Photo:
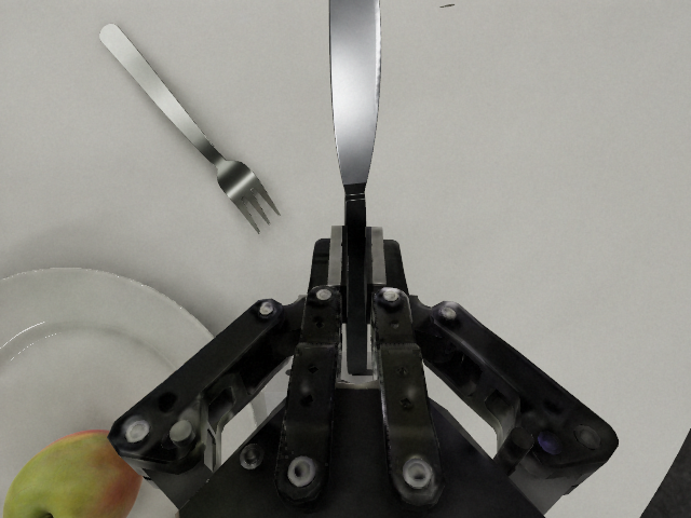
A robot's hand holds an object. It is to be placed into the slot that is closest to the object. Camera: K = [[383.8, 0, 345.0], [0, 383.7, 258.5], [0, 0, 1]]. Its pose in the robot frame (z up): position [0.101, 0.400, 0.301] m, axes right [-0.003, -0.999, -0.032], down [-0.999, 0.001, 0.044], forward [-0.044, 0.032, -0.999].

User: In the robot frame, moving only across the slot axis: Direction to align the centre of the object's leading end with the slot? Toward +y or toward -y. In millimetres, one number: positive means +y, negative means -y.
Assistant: -3.8

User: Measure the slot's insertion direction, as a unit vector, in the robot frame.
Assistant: [-0.93, -0.01, -0.37]

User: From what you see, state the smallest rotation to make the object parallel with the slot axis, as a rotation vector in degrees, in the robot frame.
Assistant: [0, 10, 0]

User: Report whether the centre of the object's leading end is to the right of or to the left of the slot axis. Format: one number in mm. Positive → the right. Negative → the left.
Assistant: -3.8

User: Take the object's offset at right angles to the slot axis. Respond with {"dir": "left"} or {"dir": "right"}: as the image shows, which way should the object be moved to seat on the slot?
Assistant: {"dir": "right"}

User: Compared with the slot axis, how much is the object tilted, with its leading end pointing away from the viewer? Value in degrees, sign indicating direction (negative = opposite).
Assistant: 10

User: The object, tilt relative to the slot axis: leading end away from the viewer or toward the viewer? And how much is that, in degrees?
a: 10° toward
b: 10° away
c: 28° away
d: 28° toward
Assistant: b

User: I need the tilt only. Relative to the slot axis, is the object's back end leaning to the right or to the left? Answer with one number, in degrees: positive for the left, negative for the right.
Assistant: 0

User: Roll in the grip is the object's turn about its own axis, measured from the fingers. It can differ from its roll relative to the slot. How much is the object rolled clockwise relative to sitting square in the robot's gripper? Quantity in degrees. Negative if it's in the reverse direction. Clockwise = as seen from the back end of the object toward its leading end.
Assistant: -12

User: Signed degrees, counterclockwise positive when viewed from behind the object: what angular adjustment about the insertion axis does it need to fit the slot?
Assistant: -12

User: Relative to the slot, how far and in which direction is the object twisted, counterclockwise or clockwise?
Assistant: It's twisted 12° counterclockwise.

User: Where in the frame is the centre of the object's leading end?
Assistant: (356, 371)

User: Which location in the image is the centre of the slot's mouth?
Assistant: (363, 372)

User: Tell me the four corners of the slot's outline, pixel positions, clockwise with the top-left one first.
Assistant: (352, 369), (374, 369), (375, 375), (352, 375)

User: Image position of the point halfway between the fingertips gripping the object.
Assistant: (356, 242)

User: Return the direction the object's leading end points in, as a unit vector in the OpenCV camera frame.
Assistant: [0.03, 0.82, 0.57]

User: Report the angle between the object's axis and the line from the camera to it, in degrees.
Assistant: 39

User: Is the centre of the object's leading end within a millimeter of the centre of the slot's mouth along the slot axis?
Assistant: Yes

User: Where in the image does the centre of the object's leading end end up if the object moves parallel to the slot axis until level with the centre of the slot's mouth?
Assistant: (356, 371)
